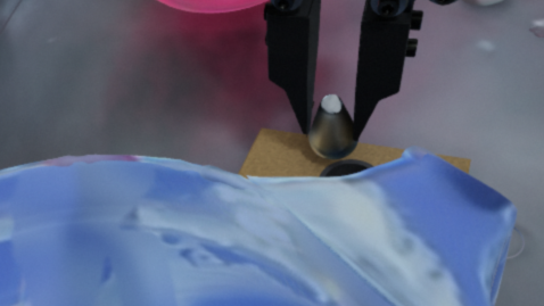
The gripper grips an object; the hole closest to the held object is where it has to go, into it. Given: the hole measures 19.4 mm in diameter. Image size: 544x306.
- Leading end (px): [333, 137]
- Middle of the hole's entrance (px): [350, 182]
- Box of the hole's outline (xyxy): [323, 163, 377, 202]
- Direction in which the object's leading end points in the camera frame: [0.28, 0.37, 0.88]
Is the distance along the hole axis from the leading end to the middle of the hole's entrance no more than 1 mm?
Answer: No
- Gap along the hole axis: 1.23 cm
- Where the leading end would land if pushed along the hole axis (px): [335, 159]
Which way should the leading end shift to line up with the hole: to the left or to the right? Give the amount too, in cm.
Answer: Right, 0.50 cm
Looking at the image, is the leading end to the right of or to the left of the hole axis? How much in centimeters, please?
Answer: Left, 0.50 cm
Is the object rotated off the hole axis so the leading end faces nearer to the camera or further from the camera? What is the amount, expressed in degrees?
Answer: Further, 22 degrees
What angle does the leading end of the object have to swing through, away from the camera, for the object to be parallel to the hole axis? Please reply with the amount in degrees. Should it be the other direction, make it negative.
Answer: -22
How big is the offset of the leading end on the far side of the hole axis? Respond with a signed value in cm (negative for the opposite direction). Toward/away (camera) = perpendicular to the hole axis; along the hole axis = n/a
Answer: 1.23
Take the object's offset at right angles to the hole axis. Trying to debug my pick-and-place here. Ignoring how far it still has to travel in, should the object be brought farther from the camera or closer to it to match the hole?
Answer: Closer
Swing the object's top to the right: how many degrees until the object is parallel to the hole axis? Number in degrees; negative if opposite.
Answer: -1
